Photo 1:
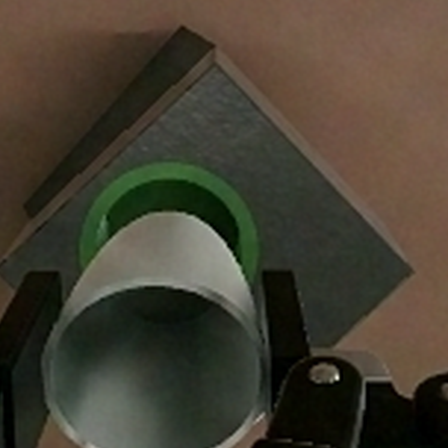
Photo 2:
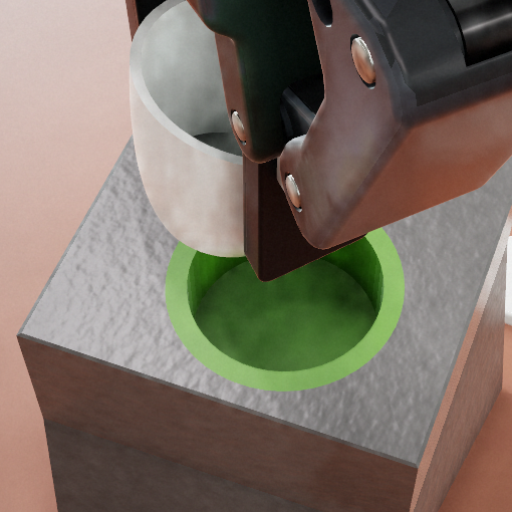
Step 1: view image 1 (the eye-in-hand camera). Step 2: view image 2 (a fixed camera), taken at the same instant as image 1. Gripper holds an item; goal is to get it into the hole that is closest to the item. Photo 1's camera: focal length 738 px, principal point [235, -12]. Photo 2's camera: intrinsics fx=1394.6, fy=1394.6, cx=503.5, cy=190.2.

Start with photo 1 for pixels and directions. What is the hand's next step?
Tilt the item's tail end 2 degrees left and 12 degrees toward the camera, pivoting on its leading end. Move the item 0.0121 m away from the camera. Then guide it straight in.
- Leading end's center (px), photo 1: [168, 261]
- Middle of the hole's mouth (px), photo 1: [169, 250]
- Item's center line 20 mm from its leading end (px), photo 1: [162, 319]
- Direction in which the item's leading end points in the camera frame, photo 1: [-0.02, -0.24, 0.97]
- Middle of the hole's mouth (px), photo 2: [286, 283]
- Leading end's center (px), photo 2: [224, 201]
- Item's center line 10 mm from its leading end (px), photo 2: [233, 168]
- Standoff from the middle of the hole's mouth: 0.0365 m
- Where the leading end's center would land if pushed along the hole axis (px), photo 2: [230, 296]
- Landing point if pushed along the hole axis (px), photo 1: [177, 209]
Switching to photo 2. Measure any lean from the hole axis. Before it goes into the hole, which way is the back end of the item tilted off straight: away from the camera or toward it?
The back end is tilted 5° away from the camera.
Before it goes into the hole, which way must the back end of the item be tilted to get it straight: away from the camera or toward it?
The back end must be tilted 5° toward the camera.
